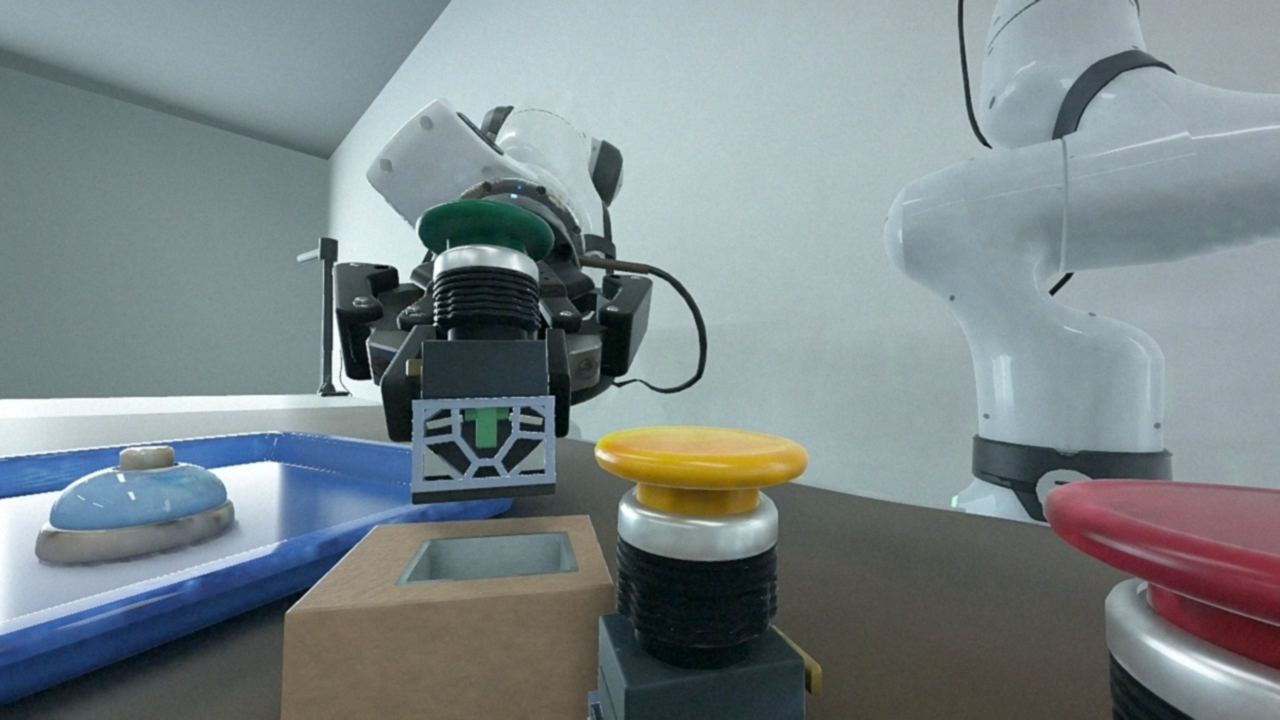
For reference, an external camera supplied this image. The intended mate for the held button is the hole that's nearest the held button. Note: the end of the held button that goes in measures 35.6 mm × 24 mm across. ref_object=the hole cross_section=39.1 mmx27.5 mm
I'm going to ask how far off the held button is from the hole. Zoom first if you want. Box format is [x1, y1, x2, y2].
[220, 0, 860, 640]
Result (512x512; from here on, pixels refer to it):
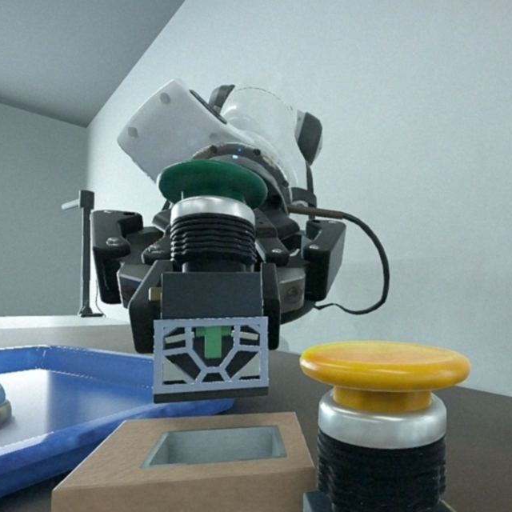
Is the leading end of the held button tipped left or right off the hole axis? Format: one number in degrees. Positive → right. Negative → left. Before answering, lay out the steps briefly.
Leading end at (215, 396)
50 mm back along its center line: (216, 255)
If it were straight, that would be at (219, 252)
The difference has a component of 3.2 px left
At about 2.93 px/mm, that's 3.2 / 2.93 = 1.1 mm
Its upper end leans asin(1.1 / 50) = 1° that way, so its leading end points right
Final answer: 1
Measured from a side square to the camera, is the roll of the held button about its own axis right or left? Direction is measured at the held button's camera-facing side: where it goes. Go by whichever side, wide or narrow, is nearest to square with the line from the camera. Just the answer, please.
Left
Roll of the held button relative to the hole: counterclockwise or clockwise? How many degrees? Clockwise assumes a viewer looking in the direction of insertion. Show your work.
Across its leading end, its midline runs from (160, 400) to (266, 392)
Matched to the hole, that would run from (160, 399) to (266, 392)
So it's rolled about 1° counterclockwise
Final answer: Counterclockwise, 1°
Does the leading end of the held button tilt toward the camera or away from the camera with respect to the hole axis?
Toward
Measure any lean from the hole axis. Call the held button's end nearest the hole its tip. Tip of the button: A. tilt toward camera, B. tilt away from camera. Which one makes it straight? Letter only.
B
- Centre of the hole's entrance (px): (220, 443)
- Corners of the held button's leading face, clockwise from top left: (152, 404), (167, 396), (265, 389), (268, 396)
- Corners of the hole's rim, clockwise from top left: (169, 432), (275, 426), (280, 455), (148, 465)
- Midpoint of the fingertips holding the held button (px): (208, 333)
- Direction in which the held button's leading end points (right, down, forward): [0.04, 0.99, -0.16]
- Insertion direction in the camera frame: [-0.02, 1.00, -0.03]
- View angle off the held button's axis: 84°
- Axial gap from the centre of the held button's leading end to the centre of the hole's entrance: 16.3 mm
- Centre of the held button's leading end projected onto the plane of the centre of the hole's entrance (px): (214, 443)
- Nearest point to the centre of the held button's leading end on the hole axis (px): (221, 395)
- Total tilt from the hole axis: 9°
